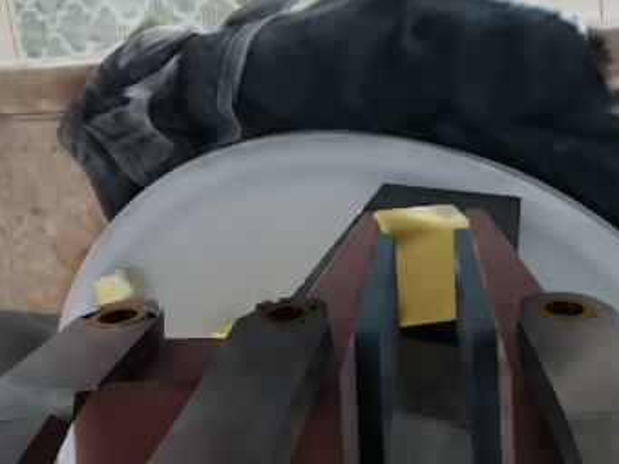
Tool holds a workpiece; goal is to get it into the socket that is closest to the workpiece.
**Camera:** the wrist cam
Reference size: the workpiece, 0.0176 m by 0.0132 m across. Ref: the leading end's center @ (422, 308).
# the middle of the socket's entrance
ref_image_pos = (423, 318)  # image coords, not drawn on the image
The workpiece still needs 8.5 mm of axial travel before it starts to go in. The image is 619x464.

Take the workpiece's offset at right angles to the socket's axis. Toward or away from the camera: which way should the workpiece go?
Away from the camera
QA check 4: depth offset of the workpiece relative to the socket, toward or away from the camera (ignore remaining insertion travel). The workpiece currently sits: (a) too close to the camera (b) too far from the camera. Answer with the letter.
a
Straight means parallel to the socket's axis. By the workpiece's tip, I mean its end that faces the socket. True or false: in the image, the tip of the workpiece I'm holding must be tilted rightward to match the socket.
False
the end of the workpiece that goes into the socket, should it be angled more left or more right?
left
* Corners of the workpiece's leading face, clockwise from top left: (373, 298), (453, 289), (475, 319), (388, 330)
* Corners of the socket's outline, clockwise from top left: (385, 292), (477, 305), (467, 348), (365, 331)
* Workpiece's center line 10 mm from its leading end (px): (422, 262)
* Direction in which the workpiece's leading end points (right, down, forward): [0.02, 0.99, 0.14]
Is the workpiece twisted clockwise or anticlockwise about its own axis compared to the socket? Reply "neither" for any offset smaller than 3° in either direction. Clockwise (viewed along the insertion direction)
Anticlockwise
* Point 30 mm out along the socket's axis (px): (426, 189)
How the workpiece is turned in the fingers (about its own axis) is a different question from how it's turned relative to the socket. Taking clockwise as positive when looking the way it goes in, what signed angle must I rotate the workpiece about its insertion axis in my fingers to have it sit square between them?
16°
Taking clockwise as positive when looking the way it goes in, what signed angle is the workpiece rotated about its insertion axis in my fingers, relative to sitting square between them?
-16°
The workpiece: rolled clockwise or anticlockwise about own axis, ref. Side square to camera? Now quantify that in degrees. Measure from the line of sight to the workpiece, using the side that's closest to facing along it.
16° anticlockwise
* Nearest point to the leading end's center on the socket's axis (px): (424, 282)
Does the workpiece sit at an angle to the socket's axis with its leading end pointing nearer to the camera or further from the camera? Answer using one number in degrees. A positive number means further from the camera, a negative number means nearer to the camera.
-1
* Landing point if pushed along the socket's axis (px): (421, 346)
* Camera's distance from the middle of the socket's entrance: 15.1 cm
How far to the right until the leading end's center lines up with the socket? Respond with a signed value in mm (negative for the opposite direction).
0.2
